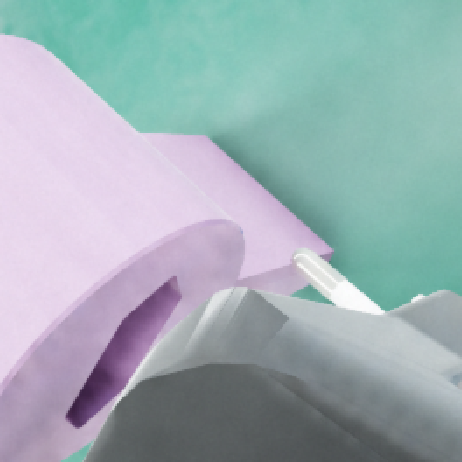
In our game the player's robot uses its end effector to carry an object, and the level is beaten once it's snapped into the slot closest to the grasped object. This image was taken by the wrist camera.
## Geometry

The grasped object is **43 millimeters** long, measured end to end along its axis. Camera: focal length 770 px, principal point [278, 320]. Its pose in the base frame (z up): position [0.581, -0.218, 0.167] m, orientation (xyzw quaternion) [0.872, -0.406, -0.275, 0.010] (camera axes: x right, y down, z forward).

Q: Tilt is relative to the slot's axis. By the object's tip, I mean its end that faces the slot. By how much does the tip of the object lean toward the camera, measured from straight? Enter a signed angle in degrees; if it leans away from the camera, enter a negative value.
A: -7°
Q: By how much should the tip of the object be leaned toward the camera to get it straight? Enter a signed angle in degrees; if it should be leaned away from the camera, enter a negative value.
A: 7°
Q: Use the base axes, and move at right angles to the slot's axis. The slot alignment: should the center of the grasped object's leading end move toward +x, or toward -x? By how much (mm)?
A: 20.3 mm -x
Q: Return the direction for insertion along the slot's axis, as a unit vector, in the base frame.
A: [0.00, 1.00, 0.00]
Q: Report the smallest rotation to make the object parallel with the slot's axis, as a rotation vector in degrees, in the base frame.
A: [6, 0, -3]
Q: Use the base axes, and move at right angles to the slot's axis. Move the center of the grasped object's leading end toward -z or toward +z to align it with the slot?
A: +z
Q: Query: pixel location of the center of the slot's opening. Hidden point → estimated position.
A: [123, 357]
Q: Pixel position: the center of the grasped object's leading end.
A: [270, 296]
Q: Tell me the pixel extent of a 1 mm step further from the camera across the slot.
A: 2.1
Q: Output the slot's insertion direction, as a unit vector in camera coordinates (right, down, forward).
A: [-0.71, -0.67, 0.21]
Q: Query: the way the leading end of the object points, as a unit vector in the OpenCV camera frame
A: [-0.69, -0.65, 0.32]
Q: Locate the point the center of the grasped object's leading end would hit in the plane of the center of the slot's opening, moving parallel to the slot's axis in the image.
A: [221, 251]
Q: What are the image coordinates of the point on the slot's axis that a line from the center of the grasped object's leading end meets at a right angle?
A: [170, 404]
